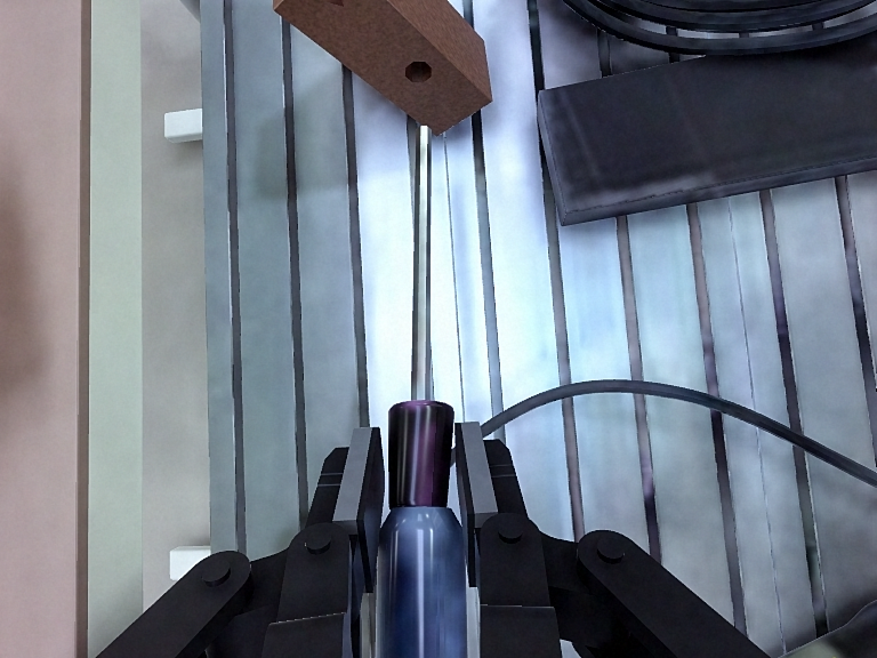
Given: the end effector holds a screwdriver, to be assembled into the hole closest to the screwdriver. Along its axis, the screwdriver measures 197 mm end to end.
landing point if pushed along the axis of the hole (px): (418, 71)
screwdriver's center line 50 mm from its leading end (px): (422, 252)
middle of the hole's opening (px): (418, 72)
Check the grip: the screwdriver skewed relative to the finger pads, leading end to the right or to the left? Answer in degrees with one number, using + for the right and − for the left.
+3
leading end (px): (423, 131)
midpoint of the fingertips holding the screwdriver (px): (418, 467)
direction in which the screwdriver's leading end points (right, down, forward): [0.00, -0.93, 0.37]
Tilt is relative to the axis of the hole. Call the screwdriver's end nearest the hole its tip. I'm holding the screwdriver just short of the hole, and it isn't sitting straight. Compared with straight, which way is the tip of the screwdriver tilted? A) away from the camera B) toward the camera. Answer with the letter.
A
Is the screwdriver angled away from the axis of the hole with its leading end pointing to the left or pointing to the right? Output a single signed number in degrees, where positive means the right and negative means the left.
+4
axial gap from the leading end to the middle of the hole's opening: 28.1 mm
